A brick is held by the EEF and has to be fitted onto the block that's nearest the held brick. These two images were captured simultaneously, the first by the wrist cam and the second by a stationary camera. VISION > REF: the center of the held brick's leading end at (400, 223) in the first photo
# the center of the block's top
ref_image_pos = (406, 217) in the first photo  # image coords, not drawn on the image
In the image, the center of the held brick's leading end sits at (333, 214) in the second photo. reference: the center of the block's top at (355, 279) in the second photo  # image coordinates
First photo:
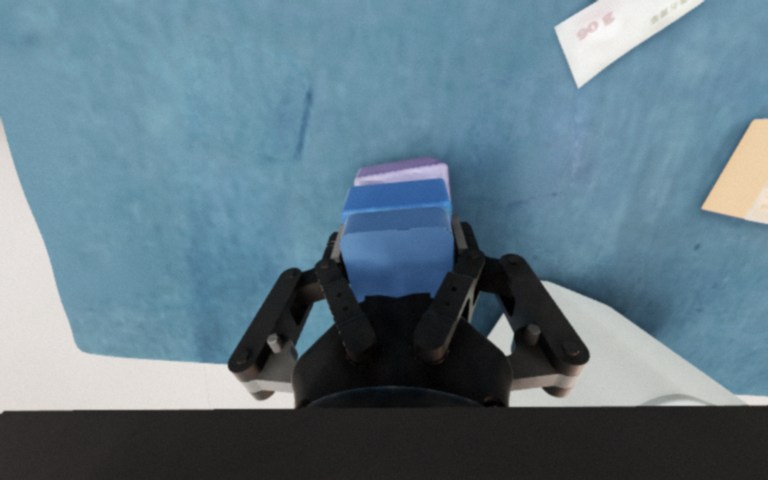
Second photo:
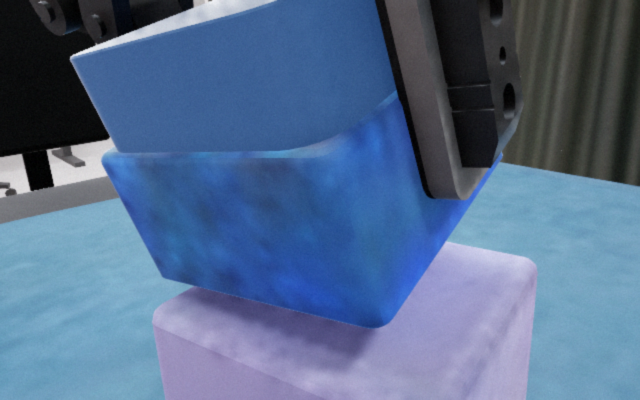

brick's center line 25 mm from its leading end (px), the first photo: (399, 244)
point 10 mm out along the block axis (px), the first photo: (408, 220)
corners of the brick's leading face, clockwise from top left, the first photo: (347, 186), (445, 177), (445, 254), (363, 259)
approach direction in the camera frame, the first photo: [-0.03, -0.35, 0.94]
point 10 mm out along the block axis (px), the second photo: (354, 241)
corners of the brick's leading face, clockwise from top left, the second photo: (156, 277), (307, 154), (507, 153), (384, 334)
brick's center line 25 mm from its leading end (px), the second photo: (301, 119)
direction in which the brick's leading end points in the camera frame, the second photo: [0.29, 0.85, 0.44]
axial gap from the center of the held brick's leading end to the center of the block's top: 15.3 mm
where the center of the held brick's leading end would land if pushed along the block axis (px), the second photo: (335, 272)
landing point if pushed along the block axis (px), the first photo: (398, 217)
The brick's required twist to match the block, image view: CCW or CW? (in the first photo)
CCW
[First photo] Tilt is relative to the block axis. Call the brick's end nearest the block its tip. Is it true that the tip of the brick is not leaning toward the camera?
No
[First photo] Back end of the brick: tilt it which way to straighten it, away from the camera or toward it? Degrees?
Toward the camera, 14°
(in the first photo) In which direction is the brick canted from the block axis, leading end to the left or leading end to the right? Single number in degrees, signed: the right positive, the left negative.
+9
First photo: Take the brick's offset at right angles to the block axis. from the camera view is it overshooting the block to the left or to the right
to the left
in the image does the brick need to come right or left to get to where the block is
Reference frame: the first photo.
right
